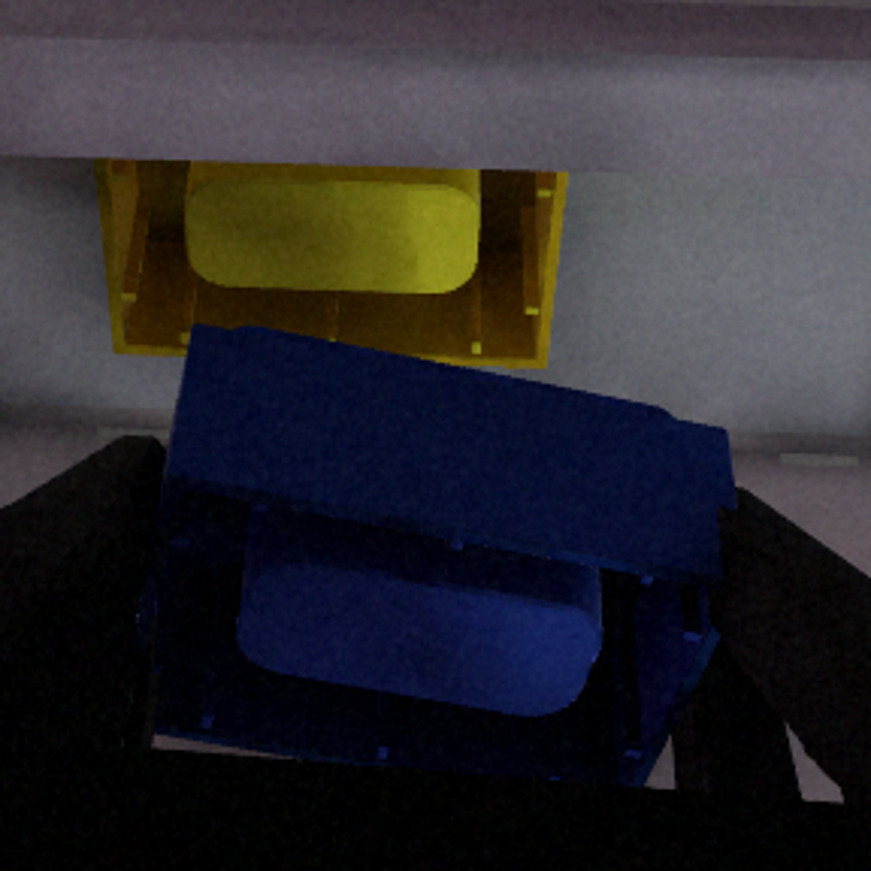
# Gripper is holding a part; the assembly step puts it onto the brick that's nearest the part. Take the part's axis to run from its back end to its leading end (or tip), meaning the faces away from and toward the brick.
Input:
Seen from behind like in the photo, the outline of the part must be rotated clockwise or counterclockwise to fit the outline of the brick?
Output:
counterclockwise
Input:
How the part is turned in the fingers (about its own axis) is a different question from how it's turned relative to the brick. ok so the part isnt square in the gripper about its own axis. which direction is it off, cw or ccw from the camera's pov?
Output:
cw
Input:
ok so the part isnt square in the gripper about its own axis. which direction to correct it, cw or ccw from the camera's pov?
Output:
ccw
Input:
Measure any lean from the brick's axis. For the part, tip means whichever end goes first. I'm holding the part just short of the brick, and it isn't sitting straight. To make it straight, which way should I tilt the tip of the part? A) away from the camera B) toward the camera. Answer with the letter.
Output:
B
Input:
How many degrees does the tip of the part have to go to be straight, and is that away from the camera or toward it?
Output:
4°, toward the camera
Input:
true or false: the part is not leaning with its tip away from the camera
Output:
false
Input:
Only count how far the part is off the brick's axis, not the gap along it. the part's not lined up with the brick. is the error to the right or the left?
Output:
to the right
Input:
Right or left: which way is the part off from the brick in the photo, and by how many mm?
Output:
Right, 10.1 mm
